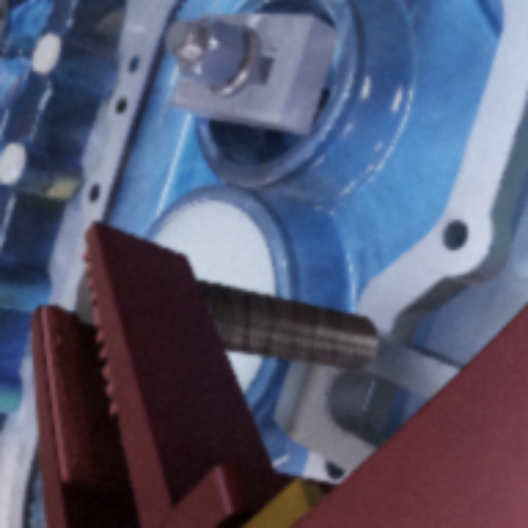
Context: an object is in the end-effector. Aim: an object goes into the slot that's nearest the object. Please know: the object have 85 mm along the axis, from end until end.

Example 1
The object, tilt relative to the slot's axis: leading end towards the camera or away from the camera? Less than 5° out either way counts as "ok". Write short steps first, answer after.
If it were straight, the object would be seen about 39° from end-on
It's seen about 38° from end-on
Its tail end leans 39 - 38 = 1° towards the camera, so its leading end points away from the camera
Answer: ok
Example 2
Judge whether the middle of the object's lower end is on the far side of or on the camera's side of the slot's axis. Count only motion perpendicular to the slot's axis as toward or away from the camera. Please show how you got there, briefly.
Leading end at (356, 342), slot at (390, 419)
Gap along the axis ≈ 12.6 mm
Pushed straight in, it lands at (383, 347)
Its miss has a component of 17.7 px away from the camera
Scale that way ≈ 2.86 px/mm
Offset = 17.7 / 2.86 = 6.2 mm
Answer: far side
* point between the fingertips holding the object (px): (108, 290)
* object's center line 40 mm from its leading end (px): (252, 323)
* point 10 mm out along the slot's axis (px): (369, 417)
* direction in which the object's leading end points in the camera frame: [0.74, 0.16, 0.66]
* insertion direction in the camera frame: [0.74, 0.17, 0.65]
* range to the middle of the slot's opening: 22.2 cm
